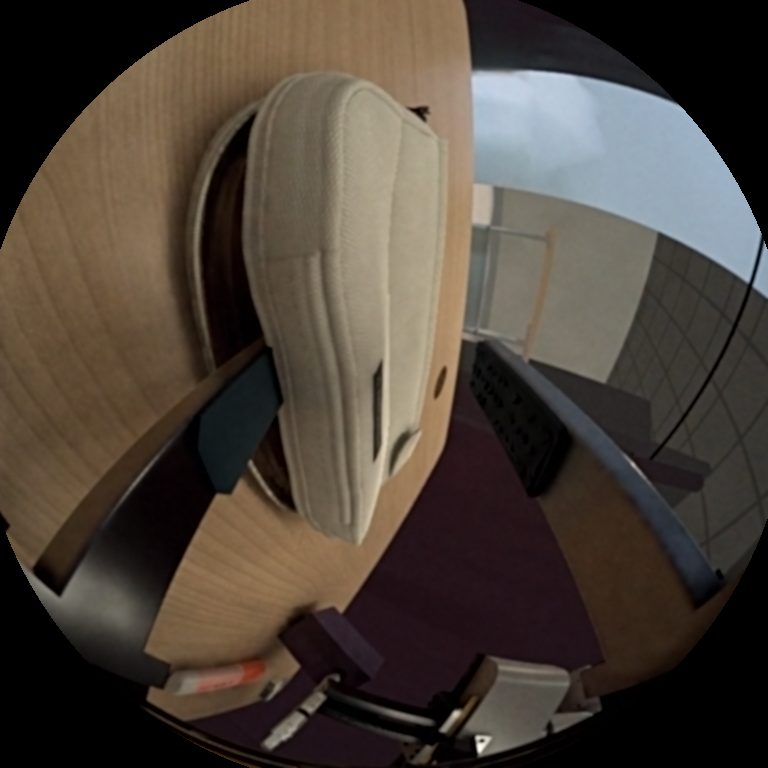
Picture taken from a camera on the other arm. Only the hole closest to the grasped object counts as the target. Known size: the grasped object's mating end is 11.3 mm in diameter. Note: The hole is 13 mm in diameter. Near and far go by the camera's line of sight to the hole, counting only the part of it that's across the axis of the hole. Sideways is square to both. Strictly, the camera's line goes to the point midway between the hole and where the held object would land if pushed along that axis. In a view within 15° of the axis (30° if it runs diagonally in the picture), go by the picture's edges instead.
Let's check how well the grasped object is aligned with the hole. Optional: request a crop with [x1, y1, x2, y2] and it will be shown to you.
[280, 600, 380, 700]
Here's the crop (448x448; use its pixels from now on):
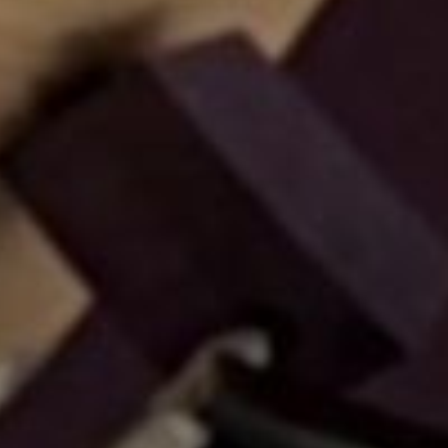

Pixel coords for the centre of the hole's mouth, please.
(263, 332)

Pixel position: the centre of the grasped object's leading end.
(258, 334)

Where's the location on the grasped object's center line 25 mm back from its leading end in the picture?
(226, 370)

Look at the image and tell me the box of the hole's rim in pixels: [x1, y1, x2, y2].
[232, 306, 294, 358]

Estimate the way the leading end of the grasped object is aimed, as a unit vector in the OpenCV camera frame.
[0.08, 0.64, 0.77]

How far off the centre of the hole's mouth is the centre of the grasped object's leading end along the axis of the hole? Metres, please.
0.0019 m

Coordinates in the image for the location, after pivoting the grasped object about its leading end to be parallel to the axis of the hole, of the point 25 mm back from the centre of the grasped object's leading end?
(215, 373)

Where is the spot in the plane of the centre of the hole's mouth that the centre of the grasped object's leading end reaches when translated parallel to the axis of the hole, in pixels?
(261, 331)

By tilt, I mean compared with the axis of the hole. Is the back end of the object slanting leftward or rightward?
It slants rightward.

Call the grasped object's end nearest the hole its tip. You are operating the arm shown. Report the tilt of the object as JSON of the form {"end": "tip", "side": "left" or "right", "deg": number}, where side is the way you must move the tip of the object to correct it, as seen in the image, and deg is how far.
{"end": "tip", "side": "right", "deg": 2.4}

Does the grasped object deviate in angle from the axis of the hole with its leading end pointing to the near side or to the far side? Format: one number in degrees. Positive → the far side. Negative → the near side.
5.3

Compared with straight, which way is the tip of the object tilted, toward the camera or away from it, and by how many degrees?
Away from the camera, 5.3°
